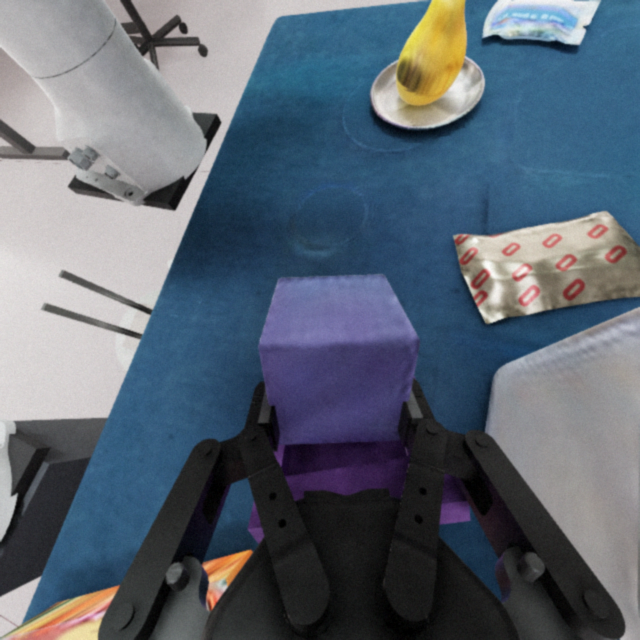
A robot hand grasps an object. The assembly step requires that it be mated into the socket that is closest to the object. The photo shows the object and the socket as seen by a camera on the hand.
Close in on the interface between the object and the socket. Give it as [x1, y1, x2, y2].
[190, 230, 480, 520]
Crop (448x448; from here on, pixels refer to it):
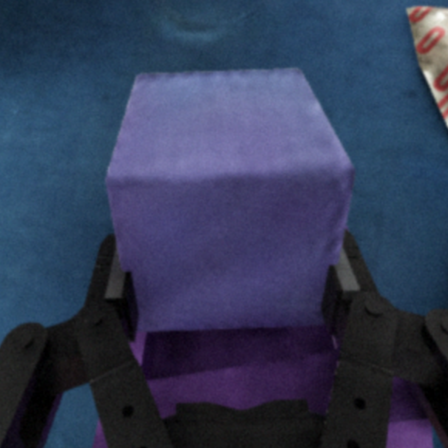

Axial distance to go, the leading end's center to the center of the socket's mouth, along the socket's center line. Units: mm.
13.5 mm

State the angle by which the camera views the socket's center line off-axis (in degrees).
44.8 deg

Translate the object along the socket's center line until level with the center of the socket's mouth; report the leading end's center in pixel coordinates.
(230, 276)

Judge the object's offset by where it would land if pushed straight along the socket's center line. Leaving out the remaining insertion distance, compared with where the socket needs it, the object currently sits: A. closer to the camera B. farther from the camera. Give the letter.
B

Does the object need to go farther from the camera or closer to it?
Closer to the camera, by 5.0 mm.

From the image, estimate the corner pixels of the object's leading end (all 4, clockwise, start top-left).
(150, 201), (288, 197), (325, 328), (131, 334)

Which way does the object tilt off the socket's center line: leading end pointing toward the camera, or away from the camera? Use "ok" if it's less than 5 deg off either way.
Away

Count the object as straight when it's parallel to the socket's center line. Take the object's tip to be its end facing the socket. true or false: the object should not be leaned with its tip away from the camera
true

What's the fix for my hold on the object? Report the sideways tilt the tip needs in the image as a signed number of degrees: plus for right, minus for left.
12.8°

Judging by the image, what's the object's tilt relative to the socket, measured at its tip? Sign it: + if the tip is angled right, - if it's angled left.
-12.8°

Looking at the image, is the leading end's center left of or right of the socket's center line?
Right

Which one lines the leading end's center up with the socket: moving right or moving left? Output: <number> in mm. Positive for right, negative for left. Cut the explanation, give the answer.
-1.4

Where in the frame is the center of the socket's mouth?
(230, 285)

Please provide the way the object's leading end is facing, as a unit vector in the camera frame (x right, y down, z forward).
[0.03, 0.85, 0.53]

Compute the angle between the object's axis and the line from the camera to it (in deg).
42.7 deg

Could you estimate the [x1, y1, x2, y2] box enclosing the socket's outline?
[138, 214, 337, 382]

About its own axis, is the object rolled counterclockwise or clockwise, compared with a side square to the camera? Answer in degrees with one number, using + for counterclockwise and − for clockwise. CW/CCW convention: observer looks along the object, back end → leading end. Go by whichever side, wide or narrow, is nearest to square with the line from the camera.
2.8

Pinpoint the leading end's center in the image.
(223, 254)

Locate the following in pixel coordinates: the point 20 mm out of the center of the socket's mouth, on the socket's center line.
(218, 251)
